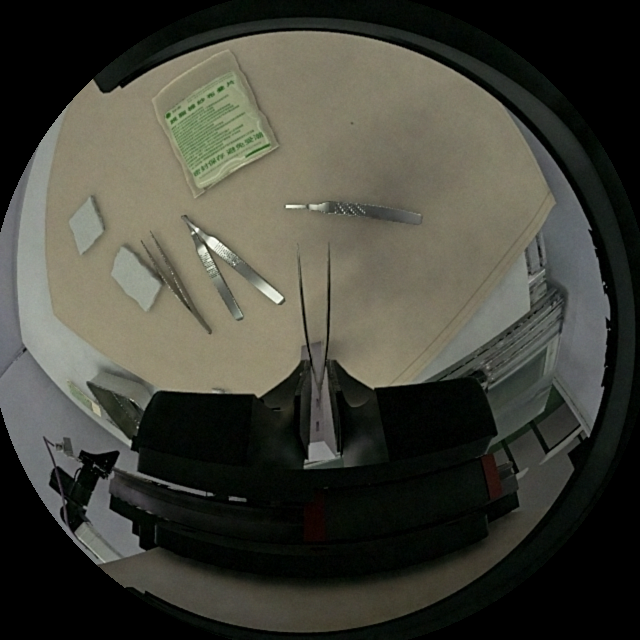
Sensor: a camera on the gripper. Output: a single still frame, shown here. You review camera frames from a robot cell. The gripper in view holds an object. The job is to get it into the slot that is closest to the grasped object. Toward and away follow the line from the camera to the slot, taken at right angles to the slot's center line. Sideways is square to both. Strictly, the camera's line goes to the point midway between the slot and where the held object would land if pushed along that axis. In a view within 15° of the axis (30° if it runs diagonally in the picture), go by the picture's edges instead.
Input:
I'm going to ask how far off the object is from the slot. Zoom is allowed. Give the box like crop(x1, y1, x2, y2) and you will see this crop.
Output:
crop(270, 380, 370, 480)
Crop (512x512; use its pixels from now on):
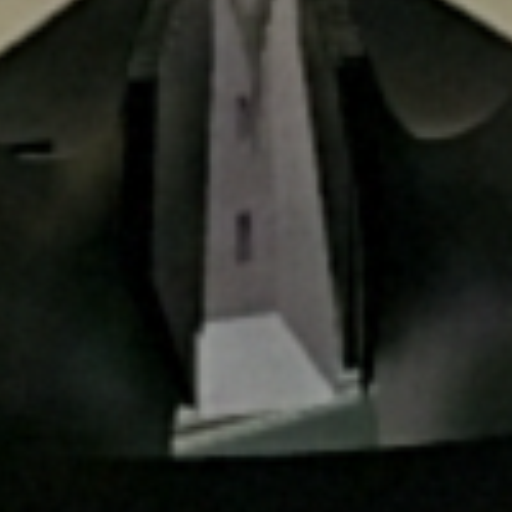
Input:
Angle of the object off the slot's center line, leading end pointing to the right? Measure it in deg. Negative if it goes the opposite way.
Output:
-11
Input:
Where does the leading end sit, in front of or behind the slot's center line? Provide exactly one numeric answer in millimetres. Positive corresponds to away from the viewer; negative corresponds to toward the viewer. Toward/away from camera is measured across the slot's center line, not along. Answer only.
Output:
-7.4
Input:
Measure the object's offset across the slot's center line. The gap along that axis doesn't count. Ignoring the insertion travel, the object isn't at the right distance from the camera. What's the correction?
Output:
Move it farther from the camera.
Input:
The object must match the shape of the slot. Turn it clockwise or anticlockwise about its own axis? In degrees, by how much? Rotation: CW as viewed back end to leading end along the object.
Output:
Unclear from this view: probably between 25° clockwise and 5° anticlockwise. A closer look or another angle would help.
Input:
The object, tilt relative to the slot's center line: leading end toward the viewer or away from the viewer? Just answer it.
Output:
away
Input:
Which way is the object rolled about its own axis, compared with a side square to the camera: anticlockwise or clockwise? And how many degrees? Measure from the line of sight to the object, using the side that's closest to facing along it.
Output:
Hard to tell from this view: somewhere between 9° clockwise and 21° anticlockwise. I'd look again from closer, or from another side.
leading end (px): (257, 143)
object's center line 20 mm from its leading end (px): (254, 83)
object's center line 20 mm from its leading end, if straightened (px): (217, 70)
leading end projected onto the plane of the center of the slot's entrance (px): (259, 147)
